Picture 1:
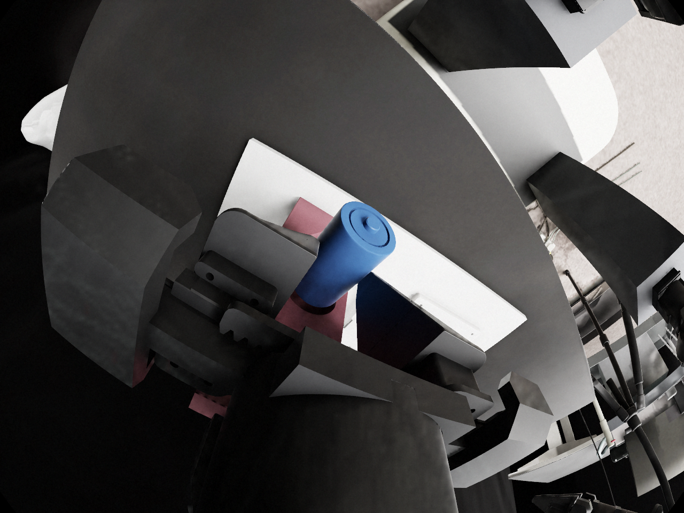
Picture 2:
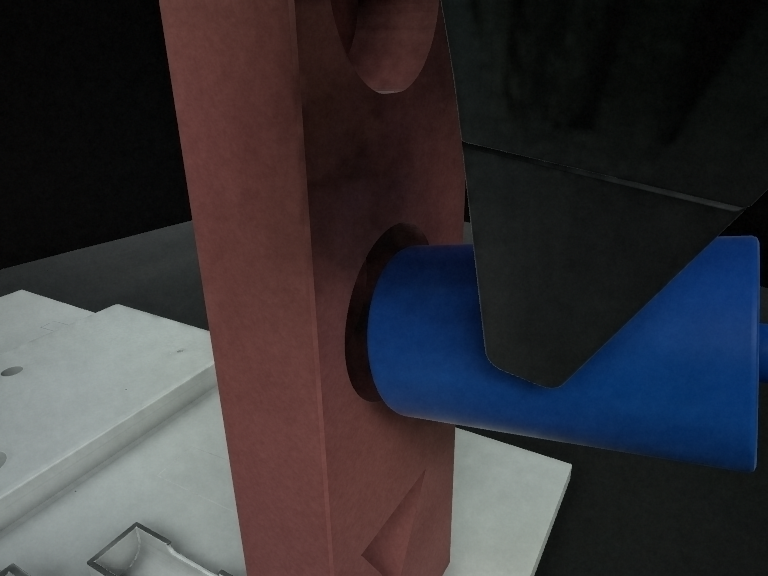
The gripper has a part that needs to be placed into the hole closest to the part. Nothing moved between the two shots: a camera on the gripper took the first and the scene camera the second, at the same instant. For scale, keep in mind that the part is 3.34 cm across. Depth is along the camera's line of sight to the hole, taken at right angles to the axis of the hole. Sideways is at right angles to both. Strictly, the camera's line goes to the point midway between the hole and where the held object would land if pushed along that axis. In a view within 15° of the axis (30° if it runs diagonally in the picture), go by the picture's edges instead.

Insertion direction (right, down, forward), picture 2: [-0.86, -0.18, 0.47]
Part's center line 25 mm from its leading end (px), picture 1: (336, 262)
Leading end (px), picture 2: (412, 330)
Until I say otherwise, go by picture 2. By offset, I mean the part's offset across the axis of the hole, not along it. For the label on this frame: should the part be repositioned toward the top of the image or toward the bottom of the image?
Top
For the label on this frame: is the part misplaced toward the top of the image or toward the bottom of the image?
Bottom
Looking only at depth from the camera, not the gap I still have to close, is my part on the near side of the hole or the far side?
It's on the far side.
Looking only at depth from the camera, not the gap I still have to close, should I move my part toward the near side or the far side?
Toward the near side.
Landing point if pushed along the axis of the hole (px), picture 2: (394, 325)
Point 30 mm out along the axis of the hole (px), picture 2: (542, 347)
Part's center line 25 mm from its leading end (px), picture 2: (534, 338)
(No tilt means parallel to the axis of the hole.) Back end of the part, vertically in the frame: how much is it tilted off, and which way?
9°, up
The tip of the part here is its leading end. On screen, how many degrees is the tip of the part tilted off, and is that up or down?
9°, down
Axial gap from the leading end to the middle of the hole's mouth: 4 mm
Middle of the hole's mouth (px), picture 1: (311, 290)
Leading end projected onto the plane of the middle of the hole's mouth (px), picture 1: (312, 287)
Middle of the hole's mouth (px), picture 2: (394, 313)
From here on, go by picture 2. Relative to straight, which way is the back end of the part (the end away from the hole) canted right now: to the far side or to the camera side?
Camera side
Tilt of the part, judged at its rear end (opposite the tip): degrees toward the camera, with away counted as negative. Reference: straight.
6°
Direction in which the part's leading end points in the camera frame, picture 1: [-0.52, 0.54, 0.66]
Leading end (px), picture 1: (315, 283)
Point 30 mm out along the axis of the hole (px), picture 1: (336, 258)
